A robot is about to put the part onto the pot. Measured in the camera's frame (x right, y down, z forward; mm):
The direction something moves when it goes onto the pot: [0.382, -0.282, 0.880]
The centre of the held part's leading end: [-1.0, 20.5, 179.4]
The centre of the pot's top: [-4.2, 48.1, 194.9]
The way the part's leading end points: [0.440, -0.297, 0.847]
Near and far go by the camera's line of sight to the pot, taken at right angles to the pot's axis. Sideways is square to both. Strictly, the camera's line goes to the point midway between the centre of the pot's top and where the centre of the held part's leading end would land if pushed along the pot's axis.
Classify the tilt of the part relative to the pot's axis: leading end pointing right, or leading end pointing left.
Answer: right

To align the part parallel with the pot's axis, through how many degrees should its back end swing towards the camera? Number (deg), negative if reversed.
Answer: +3

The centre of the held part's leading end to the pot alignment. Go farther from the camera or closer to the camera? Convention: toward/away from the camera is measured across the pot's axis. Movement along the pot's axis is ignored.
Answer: farther
